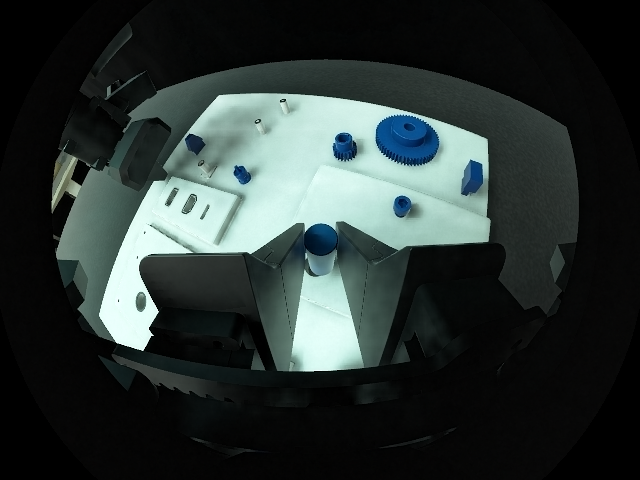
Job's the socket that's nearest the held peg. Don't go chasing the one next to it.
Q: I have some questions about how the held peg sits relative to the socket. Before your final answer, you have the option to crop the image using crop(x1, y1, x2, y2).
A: crop(270, 210, 370, 310)
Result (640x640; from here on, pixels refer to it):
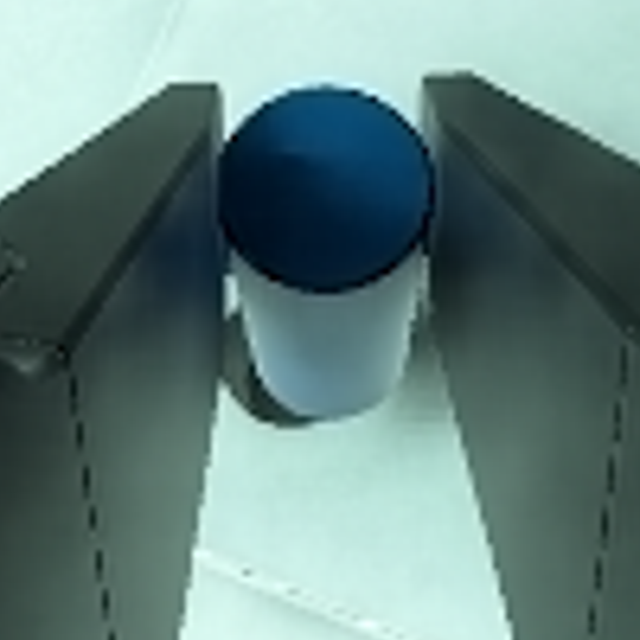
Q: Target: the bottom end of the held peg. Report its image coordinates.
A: (330, 346)
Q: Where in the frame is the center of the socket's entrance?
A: (294, 350)
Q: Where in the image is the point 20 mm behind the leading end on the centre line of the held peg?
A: (328, 294)
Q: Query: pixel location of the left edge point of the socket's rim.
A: (219, 353)
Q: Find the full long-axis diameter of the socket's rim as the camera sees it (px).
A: 154
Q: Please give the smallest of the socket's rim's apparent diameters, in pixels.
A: 146
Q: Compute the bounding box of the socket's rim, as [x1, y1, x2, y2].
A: [219, 276, 371, 426]
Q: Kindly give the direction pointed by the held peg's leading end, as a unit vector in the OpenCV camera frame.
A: [0.01, 0.33, 0.94]
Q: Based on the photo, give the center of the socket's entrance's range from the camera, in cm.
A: 15.7 cm
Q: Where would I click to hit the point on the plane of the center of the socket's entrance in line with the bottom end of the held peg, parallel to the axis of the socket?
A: (341, 362)
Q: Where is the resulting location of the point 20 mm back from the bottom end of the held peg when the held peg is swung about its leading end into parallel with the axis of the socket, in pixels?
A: (294, 297)
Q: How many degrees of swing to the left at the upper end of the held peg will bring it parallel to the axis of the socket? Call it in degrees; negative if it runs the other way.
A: +9
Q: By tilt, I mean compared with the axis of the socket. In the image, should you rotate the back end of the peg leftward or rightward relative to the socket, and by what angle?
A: Leftward, 9°
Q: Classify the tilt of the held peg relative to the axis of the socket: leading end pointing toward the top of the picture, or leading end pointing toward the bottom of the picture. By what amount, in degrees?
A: 0°
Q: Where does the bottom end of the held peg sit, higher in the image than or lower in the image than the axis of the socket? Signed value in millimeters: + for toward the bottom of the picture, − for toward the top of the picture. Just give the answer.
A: +1.5
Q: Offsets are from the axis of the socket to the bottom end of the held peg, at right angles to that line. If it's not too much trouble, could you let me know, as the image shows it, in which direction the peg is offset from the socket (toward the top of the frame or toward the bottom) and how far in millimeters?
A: Toward the bottom of the frame, 1.5 mm
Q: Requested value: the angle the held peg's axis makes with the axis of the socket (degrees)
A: 9
